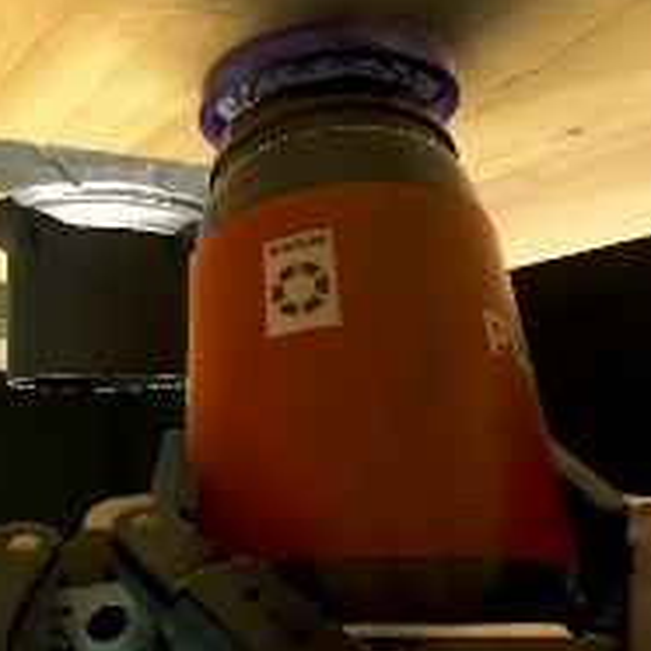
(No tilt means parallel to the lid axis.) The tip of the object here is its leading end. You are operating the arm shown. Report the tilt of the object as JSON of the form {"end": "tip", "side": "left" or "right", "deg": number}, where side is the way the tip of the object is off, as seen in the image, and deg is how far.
{"end": "tip", "side": "left", "deg": 2}
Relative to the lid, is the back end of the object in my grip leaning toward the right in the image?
Yes
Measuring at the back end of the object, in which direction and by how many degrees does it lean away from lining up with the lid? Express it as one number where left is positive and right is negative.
-2°
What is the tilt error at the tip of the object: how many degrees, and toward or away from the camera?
17° away from the camera
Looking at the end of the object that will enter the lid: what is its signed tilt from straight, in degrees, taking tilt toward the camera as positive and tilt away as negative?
-17°
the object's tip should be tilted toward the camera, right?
yes
